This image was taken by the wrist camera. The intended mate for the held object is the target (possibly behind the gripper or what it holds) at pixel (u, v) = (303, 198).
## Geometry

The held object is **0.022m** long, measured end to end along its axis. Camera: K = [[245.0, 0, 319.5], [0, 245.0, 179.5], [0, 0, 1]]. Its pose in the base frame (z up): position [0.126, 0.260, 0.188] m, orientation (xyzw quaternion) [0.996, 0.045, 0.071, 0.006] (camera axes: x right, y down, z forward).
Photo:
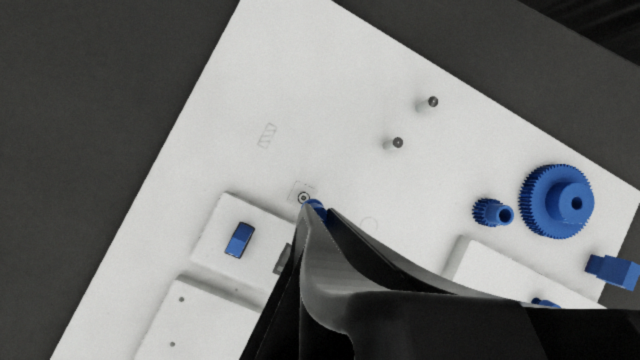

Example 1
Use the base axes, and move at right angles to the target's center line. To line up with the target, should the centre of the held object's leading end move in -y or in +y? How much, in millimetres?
5 mm +y

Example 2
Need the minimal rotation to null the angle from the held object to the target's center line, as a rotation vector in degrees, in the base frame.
[-11, -8, 0]

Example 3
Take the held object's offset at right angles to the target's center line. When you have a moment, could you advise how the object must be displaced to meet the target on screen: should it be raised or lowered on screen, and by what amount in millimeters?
Raised, 5 mm

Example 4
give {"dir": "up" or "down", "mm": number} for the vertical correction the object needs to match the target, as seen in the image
{"dir": "up", "mm": 5}

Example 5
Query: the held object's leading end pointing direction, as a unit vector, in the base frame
[-0.13, 0.19, -0.97]

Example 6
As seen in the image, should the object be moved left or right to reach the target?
Left
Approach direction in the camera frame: [-0.14, -0.02, 0.99]
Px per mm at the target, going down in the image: 1.5
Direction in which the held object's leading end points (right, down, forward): [-0.25, -0.22, 0.94]
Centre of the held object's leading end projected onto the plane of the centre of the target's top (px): (309, 206)
